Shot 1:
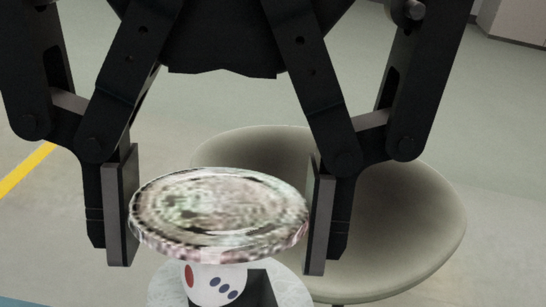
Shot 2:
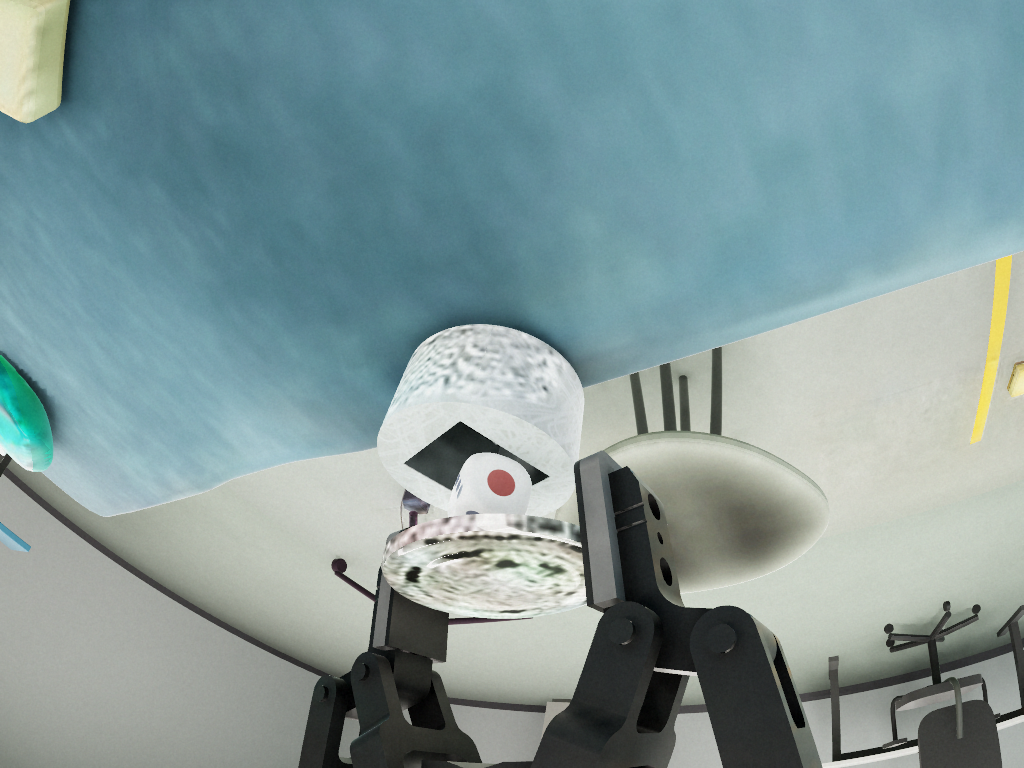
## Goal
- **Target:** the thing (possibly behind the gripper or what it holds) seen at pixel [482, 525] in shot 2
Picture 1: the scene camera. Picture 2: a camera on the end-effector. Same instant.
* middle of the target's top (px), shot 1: (217, 250)
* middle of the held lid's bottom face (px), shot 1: (219, 213)
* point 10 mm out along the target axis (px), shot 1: (221, 226)
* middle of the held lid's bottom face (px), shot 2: (500, 570)
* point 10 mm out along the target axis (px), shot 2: (474, 560)
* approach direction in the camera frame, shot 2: [0.17, -0.71, 0.68]
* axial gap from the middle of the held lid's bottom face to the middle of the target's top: 9.0 mm
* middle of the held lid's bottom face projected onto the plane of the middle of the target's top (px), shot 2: (506, 539)
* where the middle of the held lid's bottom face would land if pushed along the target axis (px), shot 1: (215, 234)
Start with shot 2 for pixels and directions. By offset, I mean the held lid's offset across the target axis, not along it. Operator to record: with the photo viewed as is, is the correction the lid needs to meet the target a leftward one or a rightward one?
Leftward
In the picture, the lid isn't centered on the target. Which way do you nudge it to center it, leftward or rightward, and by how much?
Leftward, 6.8 mm
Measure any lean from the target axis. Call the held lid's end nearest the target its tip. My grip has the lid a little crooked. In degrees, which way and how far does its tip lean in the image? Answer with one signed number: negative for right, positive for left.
9°
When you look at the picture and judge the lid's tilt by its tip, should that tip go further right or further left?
The tip should go further right.
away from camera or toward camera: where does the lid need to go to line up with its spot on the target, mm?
toward camera, 5.2 mm
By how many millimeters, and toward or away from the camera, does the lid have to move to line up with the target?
5.2 mm toward the camera.
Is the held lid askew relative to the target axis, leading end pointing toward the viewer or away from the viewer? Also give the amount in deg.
away, 1°
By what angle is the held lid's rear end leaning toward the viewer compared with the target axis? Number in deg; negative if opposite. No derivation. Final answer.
+1
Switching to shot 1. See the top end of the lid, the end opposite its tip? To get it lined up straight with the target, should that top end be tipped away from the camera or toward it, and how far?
Toward the camera, 5 degrees.
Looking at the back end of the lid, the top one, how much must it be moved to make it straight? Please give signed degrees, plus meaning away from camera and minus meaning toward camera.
-5°
